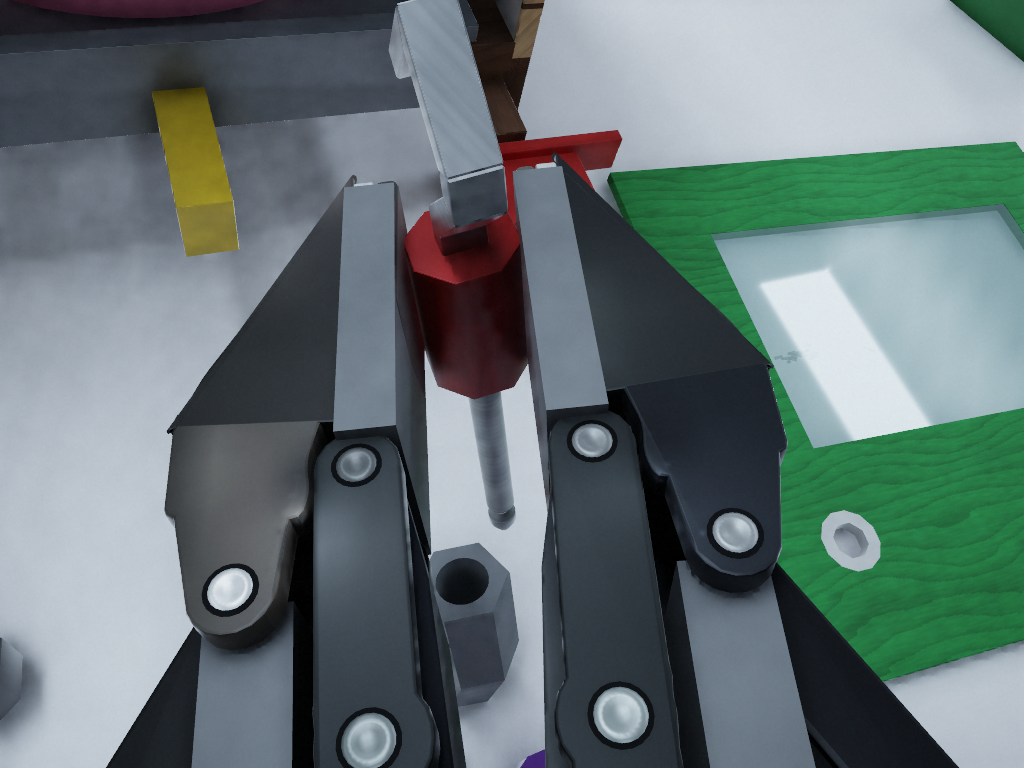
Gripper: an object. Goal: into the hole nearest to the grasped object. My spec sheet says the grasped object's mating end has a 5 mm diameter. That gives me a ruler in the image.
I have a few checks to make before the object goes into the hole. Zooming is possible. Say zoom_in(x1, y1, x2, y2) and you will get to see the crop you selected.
zoom_in(370, 350, 650, 630)
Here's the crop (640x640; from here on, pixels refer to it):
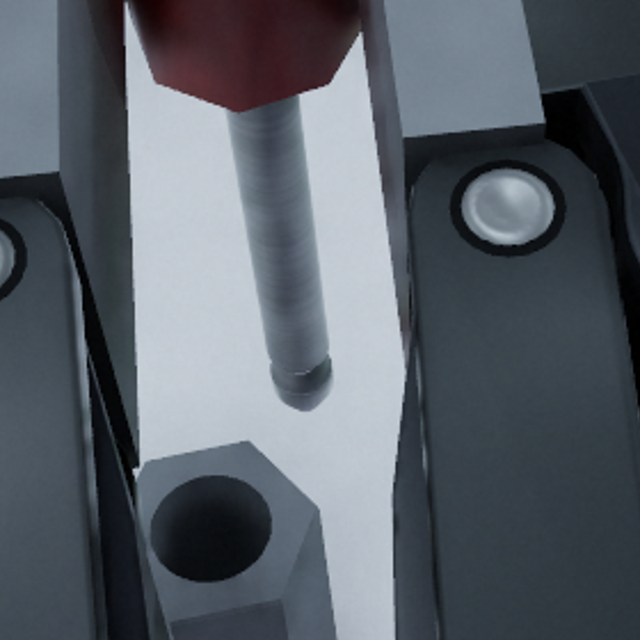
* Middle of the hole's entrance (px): (210, 527)
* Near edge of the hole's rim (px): (218, 581)
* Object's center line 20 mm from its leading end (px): (287, 272)
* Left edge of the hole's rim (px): (149, 539)
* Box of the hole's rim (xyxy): [149, 475, 271, 582]
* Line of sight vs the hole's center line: 32°
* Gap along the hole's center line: 11 mm
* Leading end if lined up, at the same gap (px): (195, 455)
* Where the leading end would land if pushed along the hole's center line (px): (316, 475)
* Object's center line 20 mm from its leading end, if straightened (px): (285, 247)

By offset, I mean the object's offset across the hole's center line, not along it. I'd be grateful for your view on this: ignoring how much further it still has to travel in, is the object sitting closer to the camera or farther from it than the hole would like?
farther

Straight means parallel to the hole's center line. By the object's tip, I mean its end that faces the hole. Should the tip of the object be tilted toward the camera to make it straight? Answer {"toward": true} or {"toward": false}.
{"toward": true}

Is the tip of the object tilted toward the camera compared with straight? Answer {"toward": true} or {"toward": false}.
{"toward": false}

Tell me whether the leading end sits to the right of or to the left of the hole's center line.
Right

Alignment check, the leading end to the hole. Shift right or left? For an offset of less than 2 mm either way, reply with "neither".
Left
